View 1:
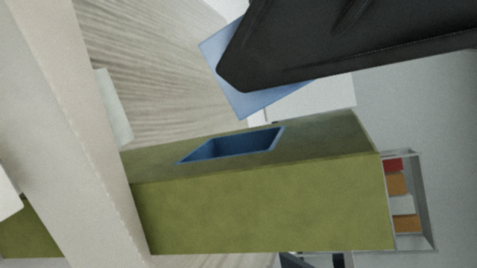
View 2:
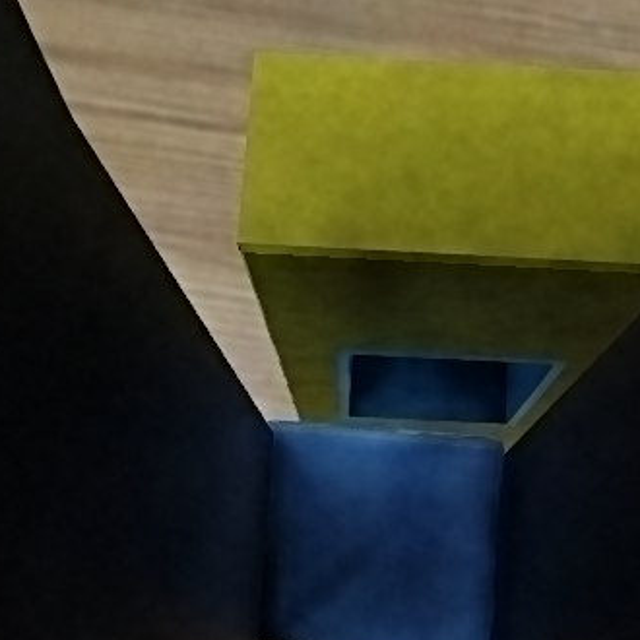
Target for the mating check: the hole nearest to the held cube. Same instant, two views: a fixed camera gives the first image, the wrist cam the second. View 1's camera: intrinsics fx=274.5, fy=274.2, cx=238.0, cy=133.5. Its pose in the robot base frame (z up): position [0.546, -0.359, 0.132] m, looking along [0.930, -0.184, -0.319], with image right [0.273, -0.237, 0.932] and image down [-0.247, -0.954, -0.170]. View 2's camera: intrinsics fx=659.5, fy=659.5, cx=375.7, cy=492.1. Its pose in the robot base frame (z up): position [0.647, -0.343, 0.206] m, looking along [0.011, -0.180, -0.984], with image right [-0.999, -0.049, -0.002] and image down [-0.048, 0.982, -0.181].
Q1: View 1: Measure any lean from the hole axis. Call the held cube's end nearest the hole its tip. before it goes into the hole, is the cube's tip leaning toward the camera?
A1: yes

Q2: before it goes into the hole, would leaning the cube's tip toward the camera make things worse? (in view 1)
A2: yes

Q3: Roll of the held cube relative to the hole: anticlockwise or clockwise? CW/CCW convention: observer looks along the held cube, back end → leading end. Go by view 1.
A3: anticlockwise

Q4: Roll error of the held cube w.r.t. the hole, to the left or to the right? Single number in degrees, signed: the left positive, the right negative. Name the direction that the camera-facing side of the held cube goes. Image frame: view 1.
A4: -8

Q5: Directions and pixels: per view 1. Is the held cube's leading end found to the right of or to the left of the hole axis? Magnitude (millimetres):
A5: right, 20.3 mm

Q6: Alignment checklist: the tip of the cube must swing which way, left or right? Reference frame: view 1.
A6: left

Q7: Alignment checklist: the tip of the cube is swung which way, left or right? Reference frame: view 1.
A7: right

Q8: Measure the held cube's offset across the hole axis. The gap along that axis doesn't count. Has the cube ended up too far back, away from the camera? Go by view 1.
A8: Yes

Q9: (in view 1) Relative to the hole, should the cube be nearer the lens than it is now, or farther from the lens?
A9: Nearer
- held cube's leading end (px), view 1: (281,97)
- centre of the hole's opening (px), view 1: (234,143)
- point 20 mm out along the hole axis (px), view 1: (221,89)
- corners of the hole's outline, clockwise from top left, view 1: (177,163), (212,138), (282,126), (268,149)
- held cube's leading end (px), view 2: (394,428)
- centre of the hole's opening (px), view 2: (437,393)
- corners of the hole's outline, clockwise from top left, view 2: (343,353), (554,364), (509,424), (349,416)
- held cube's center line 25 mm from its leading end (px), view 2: (380,603)
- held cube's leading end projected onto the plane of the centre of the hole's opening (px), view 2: (397,347)
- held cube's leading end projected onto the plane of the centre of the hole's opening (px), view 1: (287,129)
